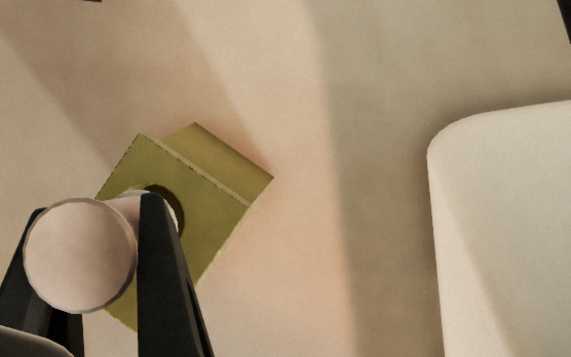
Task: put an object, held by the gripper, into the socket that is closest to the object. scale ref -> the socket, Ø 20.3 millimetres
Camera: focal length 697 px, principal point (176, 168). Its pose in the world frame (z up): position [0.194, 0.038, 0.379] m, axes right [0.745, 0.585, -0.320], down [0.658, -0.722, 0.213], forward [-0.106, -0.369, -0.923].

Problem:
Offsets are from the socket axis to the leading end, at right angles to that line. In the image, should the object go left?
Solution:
Yes
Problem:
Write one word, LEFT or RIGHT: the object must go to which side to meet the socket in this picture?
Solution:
LEFT
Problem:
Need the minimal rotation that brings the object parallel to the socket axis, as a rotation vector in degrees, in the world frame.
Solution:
[-1, 0, 0]
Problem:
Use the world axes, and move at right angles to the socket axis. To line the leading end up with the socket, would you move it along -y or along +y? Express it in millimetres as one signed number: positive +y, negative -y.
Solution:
-2
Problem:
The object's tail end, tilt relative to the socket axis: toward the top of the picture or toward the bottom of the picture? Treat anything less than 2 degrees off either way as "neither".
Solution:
neither
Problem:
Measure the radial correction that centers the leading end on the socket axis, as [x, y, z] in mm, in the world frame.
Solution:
[-2.7, -1.7, 0.5]
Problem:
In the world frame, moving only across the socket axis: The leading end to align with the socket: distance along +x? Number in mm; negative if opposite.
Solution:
-3
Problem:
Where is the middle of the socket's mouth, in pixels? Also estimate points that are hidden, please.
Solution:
(147, 220)
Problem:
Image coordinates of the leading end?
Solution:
(139, 229)
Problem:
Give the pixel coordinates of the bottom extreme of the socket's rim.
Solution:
(147, 257)
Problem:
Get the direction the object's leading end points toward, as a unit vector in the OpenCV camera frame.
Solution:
[0.13, 0.01, 0.99]
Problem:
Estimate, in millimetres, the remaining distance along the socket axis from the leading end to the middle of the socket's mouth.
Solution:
Can't tell exactly when looking along the axis: roughly 22 to 42 mm. A side view would help.
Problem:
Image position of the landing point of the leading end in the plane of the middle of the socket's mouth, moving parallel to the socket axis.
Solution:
(159, 221)
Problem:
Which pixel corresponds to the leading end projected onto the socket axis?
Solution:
(125, 227)
